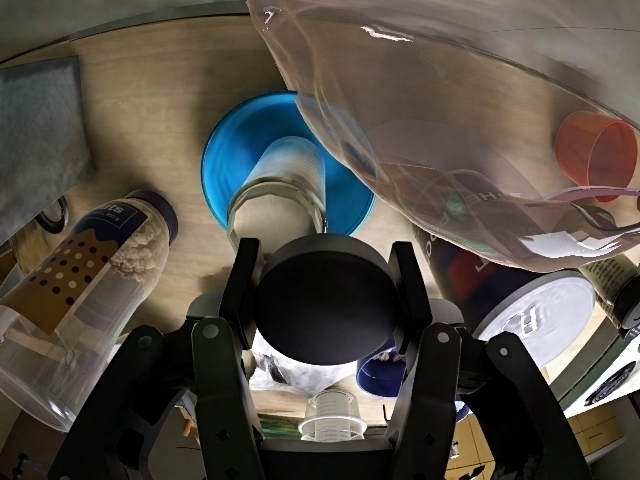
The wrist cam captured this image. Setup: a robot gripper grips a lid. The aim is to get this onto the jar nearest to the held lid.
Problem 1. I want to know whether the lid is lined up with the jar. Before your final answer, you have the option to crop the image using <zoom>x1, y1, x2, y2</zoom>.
<zoom>140, 50, 480, 390</zoom>
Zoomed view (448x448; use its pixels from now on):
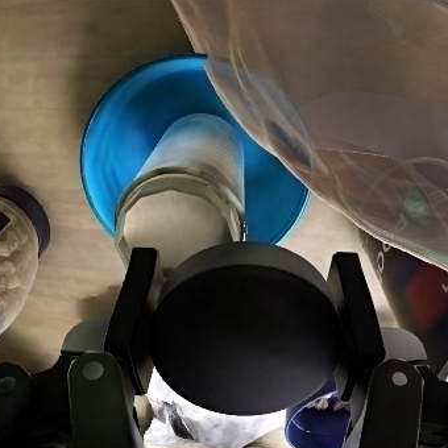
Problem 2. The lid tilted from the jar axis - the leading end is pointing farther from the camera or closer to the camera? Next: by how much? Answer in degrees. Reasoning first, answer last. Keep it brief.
Leading end at [245, 323]
10 mm back along its center line: [245, 346]
If it were straight, that would be at [245, 349]
The difference has a component of 3.2 px closer to the camera
At about 2.74 px/mm, that's 3.2 / 2.74 = 1.2 mm
Its back end leans asin(1.2 / 10) = 7° that way, so its leading end points farther from the camera
Answer: farther, 7°
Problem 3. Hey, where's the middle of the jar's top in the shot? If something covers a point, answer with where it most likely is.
[175, 244]
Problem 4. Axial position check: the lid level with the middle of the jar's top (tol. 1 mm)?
no
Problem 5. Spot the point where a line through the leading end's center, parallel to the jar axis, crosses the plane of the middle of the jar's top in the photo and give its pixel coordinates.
[245, 254]
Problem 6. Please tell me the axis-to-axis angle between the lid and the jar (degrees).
7°
